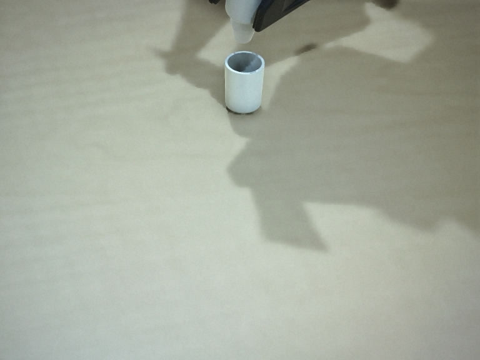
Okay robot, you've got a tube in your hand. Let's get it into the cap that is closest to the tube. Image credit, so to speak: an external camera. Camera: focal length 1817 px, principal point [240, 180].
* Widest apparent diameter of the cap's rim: 34 px
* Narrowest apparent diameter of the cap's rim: 19 px

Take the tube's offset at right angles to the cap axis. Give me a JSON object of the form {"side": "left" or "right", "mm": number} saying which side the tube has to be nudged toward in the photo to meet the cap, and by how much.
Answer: {"side": "right", "mm": 1.2}

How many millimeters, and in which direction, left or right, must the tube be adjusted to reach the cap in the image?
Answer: 1.2 mm, right

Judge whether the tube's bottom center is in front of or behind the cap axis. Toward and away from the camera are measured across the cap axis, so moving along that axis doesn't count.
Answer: In front

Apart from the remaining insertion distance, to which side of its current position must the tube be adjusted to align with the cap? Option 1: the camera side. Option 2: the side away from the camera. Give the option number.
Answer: 2
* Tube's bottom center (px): [242, 37]
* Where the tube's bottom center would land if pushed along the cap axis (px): [241, 65]

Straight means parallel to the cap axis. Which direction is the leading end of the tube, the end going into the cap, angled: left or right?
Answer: left

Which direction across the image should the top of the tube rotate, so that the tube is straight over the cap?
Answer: Left
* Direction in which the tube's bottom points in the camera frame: [-0.09, 0.61, 0.78]
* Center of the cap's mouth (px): [244, 62]

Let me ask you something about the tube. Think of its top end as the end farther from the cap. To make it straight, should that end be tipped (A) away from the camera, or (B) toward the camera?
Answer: A

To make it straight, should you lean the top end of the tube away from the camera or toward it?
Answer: away
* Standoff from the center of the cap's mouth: 12.7 mm
